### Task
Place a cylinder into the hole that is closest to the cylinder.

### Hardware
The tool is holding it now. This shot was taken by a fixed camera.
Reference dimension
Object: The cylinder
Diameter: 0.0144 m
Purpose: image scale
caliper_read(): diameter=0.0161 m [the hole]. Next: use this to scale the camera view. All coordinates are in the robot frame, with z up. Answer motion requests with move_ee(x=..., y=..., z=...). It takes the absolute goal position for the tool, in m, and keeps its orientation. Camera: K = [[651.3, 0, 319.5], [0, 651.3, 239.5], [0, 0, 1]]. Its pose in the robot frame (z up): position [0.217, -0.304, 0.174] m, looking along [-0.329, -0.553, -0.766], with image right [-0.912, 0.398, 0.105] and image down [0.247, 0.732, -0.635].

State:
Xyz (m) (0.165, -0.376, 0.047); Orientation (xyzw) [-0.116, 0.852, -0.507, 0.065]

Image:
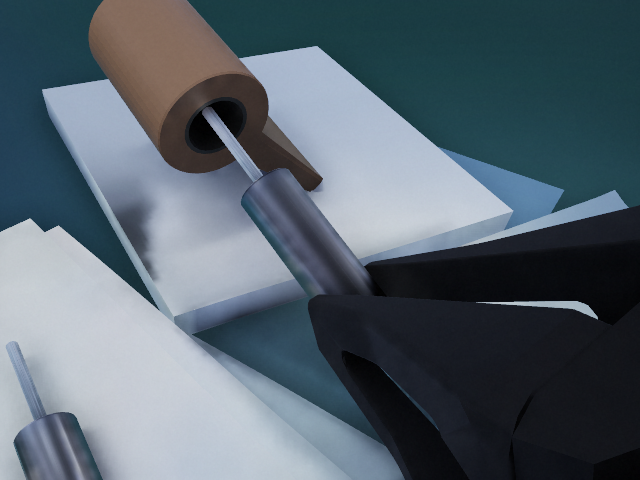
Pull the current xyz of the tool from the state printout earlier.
(0.165, -0.376, 0.047)
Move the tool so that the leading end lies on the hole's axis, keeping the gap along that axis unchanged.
move_ee(x=0.162, y=-0.377, z=0.040)
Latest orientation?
[-0.116, 0.852, -0.507, 0.065]
